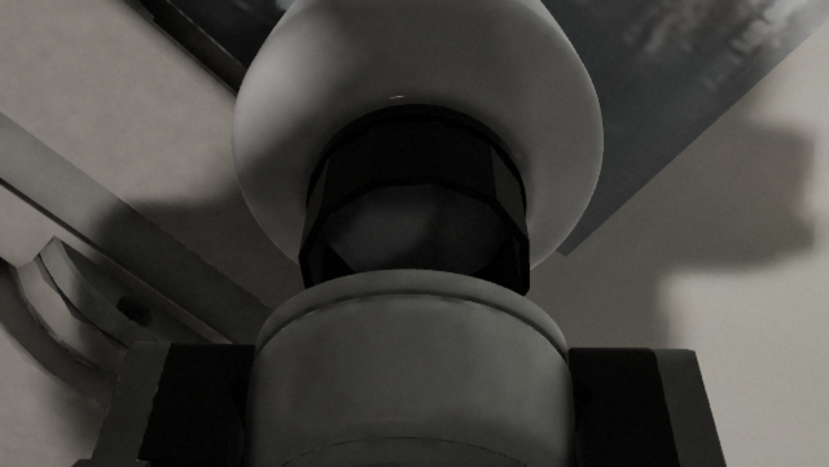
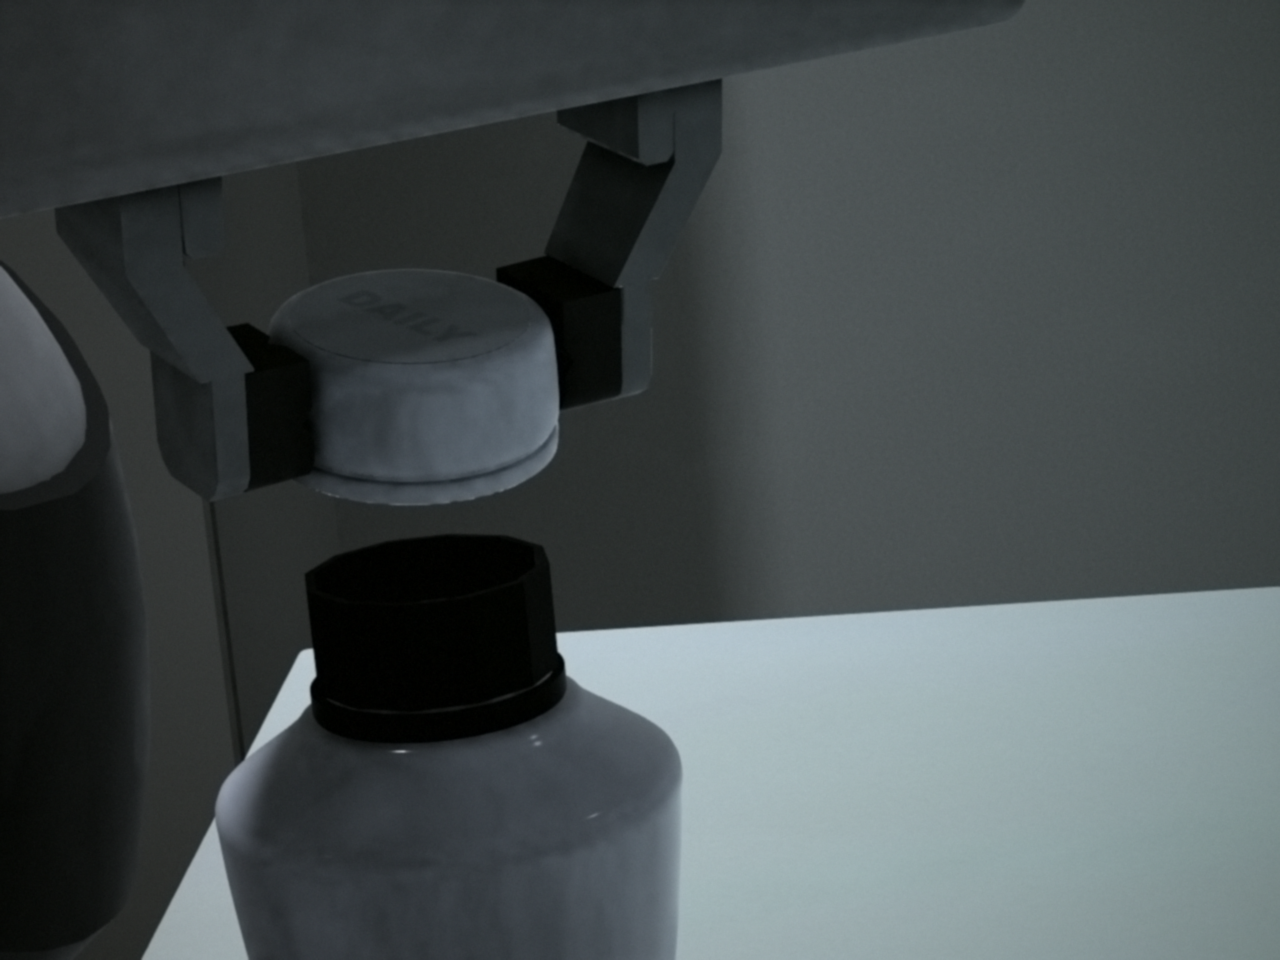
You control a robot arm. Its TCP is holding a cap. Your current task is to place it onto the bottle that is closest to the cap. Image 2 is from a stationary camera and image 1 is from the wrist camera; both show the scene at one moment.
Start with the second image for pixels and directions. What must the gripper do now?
Tilt the cap's tail end 5° left and 12° to the far side, pivoting on its leading end. Then guide it straight on.
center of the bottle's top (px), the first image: (415, 273)
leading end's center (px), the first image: (411, 362)
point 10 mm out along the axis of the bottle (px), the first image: (415, 319)
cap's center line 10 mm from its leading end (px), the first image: (409, 433)
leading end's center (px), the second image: (411, 442)
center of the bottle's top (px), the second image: (426, 568)
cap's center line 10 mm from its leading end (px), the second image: (410, 375)
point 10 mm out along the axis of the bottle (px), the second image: (419, 498)
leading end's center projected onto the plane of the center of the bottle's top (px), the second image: (424, 569)
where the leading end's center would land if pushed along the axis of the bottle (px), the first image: (413, 273)
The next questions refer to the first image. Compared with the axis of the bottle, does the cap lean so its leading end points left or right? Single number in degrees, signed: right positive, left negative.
1
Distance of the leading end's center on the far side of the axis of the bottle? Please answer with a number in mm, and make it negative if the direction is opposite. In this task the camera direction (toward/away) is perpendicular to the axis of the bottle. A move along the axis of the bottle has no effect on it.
0
